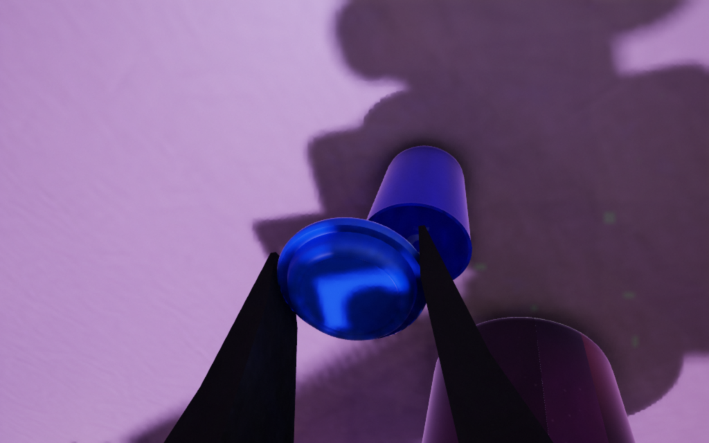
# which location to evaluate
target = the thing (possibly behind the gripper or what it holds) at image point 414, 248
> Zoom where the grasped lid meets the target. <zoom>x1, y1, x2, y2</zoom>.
<zoom>130, 43, 530, 443</zoom>
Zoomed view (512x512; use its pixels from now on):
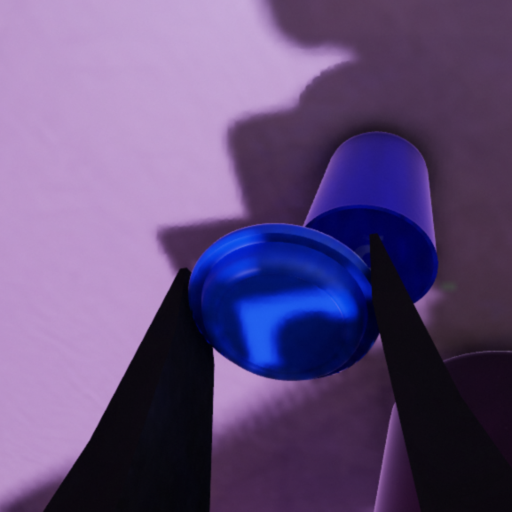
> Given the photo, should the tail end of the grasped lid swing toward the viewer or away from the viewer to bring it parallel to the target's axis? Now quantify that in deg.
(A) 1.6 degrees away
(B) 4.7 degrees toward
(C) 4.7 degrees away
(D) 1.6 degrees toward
C
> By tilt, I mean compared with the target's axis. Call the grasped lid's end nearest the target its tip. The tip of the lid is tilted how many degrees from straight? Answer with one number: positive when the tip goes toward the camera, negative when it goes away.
-4.7°
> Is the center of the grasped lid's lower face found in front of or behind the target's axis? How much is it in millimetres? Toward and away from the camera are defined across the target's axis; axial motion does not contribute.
in front, 1.1 mm
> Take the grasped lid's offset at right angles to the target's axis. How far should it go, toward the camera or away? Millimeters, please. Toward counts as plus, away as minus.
-1.1 mm
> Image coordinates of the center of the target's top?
(364, 262)
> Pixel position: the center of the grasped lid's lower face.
(285, 302)
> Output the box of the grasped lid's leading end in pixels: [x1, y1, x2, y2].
[191, 220, 383, 372]
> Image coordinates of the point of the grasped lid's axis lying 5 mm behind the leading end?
(281, 318)
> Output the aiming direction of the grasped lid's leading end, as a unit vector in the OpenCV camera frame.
[0.15, -0.55, 0.82]
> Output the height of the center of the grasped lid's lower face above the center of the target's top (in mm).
17.5 mm
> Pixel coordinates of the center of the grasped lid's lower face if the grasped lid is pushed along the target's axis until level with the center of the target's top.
(300, 245)
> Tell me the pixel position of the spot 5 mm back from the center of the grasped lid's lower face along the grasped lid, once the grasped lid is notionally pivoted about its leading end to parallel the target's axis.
(280, 320)
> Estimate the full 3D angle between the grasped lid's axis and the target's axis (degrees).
4.8 degrees
